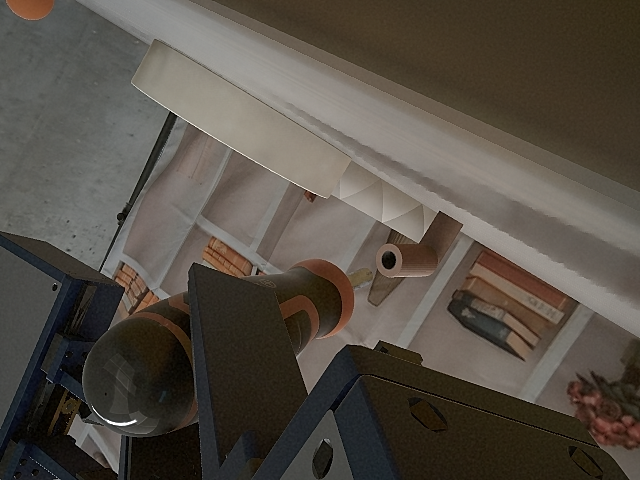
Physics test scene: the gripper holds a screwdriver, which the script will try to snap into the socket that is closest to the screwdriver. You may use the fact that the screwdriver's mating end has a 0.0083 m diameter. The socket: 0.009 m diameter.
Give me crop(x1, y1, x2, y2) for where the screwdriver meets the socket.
crop(300, 210, 420, 330)
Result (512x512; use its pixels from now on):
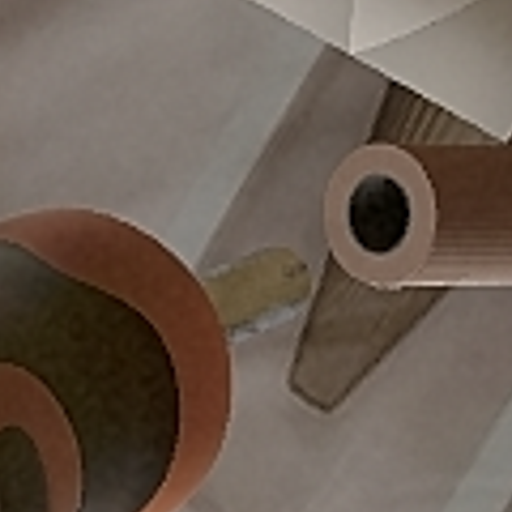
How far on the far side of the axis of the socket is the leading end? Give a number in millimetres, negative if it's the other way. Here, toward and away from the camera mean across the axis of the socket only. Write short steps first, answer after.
Leading end at (277, 282), socket at (378, 214)
Gap along the axis ≈ 21.4 mm
Pushed straight in, it lands at (395, 279)
Its miss has a component of 15.6 px toward the camera
Scale that way ≈ 6.71 px/mm
Offset = 15.6 / 6.71 = 2.3 mm
=> -2.3
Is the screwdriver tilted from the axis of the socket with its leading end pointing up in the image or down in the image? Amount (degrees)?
up, 9°
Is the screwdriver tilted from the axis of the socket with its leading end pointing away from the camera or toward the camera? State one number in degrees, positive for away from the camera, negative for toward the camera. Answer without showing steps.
18
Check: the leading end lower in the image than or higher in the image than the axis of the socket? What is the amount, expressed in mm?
lower, 7.7 mm
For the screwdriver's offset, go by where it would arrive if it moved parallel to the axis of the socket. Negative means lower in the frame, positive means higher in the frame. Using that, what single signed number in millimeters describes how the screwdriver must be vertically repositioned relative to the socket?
+7.7 mm
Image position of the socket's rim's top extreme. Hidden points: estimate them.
(378, 176)
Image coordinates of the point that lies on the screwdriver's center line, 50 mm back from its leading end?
(80, 370)
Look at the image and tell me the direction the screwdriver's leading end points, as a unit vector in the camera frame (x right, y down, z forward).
[0.44, -0.12, 0.89]
